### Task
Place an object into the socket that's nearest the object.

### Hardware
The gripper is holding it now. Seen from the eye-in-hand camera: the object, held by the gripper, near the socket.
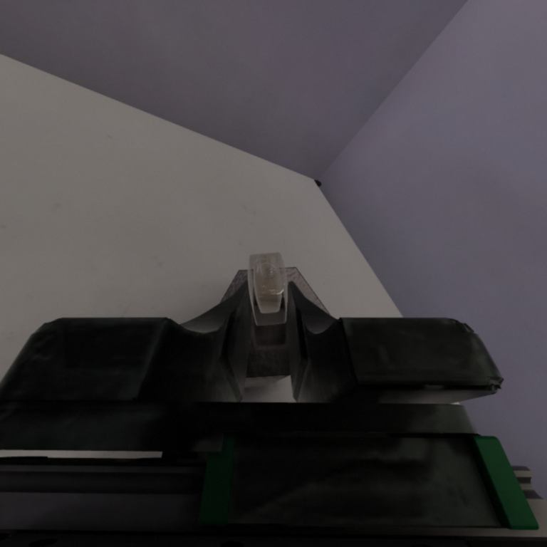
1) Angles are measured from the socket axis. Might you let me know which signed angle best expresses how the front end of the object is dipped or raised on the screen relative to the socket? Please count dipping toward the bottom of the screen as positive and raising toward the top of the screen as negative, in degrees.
+15°
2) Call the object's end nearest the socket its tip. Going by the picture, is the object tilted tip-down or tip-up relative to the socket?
tip-down
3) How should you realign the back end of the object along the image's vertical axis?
Tilt it down
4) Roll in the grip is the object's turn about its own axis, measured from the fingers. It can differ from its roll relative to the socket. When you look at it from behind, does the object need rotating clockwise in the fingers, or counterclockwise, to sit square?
clockwise
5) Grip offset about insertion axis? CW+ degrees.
-6°
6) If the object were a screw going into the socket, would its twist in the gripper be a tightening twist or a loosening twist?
It would be a loosening twist of 6 degrees.
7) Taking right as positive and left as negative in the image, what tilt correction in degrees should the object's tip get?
-2°
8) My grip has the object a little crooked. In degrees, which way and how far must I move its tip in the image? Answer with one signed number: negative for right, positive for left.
2°
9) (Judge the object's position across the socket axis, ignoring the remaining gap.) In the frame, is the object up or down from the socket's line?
It's up from the line in the frame.
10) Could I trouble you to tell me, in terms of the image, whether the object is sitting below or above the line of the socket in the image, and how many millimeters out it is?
Above, 11 mm
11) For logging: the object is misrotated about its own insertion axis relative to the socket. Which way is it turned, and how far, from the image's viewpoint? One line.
counterclockwise 2 degrees
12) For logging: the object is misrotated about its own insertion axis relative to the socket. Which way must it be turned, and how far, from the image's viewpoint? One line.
clockwise 2 degrees
